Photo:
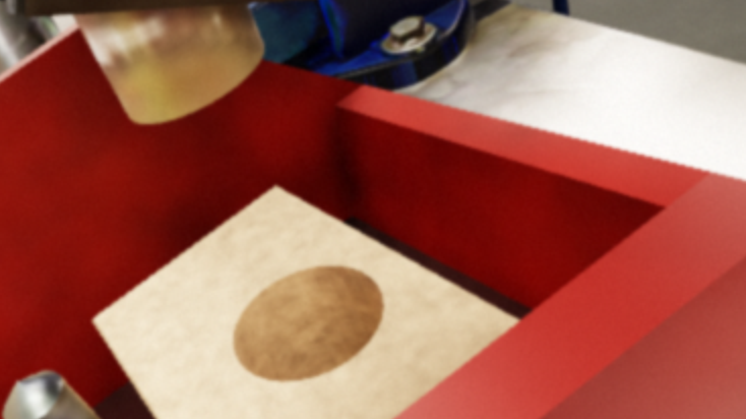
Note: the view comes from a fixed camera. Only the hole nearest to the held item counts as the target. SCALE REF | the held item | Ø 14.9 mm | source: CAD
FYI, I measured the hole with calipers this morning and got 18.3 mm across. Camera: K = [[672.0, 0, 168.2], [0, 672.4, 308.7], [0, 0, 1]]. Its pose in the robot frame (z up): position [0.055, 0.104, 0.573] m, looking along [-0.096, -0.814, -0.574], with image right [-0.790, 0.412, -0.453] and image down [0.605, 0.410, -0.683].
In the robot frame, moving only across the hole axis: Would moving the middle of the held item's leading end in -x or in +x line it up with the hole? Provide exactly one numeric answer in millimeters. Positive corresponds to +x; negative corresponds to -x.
+3
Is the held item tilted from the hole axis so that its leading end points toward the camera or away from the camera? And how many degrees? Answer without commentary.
Away, 1°
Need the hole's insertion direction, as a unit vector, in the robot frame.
[0.00, 0.00, -1.00]
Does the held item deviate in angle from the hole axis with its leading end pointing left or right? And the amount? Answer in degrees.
Left, 1°
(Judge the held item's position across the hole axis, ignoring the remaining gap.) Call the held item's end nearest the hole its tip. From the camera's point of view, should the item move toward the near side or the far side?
Toward the near side.
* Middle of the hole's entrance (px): [304, 319]
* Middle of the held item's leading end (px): [193, 78]
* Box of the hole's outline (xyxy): [233, 265, 384, 381]
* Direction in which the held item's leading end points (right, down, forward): [0.44, 0.68, 0.59]
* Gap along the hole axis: 30 mm
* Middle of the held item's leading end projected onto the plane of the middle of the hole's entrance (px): [296, 287]
